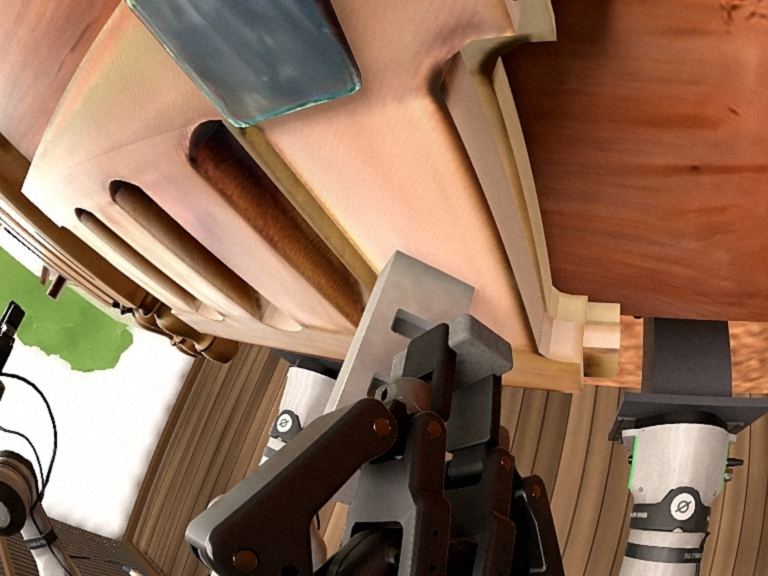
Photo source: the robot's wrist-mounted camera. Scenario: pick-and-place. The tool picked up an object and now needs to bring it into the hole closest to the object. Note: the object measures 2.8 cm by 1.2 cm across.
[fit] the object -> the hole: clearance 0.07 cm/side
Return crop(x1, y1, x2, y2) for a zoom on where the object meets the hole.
crop(310, 260, 530, 480)
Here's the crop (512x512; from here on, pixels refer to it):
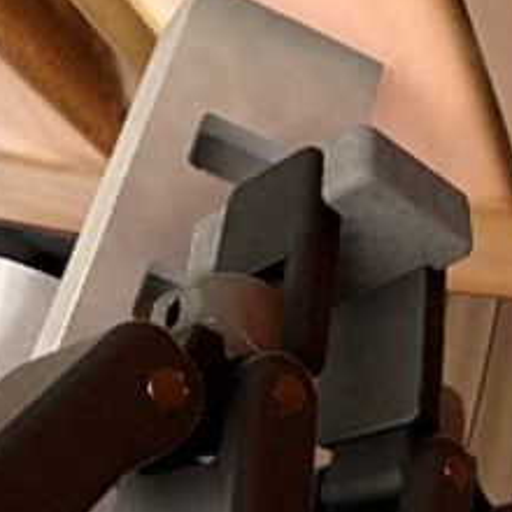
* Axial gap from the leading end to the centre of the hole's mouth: 25.8 mm
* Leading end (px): [244, 284]
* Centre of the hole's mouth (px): [204, 314]
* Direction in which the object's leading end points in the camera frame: [-0.61, 0.50, 0.61]
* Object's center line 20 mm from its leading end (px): [323, 242]

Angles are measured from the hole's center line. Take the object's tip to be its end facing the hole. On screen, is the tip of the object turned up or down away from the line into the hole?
down

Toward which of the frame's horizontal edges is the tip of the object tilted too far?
Toward the bottom edge
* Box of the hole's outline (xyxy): [129, 258, 275, 367]
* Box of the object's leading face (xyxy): [181, 225, 298, 340]

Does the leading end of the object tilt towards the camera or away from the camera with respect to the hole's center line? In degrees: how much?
Towards, 25°

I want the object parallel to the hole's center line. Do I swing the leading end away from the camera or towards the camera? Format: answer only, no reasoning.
Away

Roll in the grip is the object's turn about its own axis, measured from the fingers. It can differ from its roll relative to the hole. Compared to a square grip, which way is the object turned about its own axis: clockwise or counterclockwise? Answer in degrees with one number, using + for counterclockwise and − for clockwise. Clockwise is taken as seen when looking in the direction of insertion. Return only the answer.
+1
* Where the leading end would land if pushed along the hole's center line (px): [198, 302]

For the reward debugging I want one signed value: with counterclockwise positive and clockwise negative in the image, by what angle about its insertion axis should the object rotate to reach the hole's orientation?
-2°

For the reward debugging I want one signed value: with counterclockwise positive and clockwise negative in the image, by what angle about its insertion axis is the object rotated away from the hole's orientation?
2°
